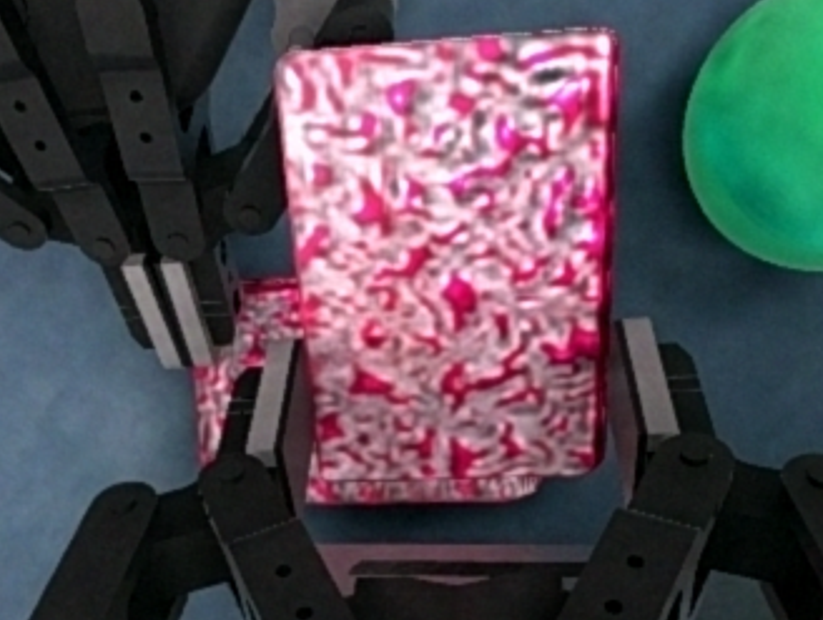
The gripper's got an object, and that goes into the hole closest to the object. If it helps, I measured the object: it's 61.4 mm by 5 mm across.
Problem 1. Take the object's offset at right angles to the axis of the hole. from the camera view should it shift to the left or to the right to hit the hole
to the right
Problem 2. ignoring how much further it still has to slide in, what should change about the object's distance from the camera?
make it farther
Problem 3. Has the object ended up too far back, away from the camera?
No
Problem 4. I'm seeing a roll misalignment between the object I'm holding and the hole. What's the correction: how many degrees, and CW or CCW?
2° CW
